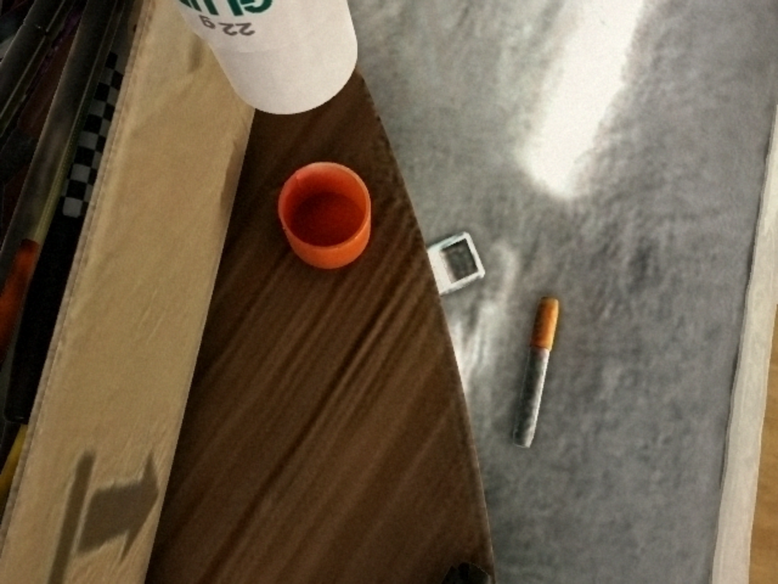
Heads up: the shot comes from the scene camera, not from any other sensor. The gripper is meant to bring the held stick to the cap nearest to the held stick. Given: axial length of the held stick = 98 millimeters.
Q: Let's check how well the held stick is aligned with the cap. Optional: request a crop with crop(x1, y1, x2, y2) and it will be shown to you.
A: crop(100, 0, 470, 370)
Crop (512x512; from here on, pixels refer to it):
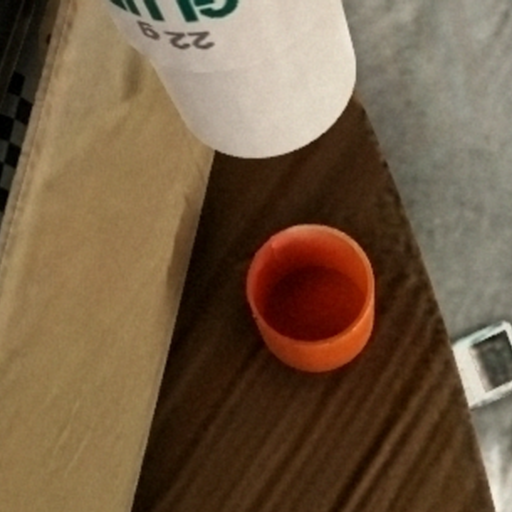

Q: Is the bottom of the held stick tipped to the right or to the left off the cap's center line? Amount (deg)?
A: Right, 6°
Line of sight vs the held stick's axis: 38°

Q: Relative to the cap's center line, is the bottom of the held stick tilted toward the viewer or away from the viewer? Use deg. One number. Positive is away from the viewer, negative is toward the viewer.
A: -10
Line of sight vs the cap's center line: 18°
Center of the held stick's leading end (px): (265,77)
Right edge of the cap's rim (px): (367,273)
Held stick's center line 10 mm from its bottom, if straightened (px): (256,35)
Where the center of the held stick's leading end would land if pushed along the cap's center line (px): (308,284)
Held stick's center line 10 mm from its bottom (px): (244,25)
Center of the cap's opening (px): (309,284)
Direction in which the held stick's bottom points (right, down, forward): [0.12, 0.32, 0.94]
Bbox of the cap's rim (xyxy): [251, 228, 368, 341]
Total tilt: 11°
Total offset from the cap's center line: 0 mm
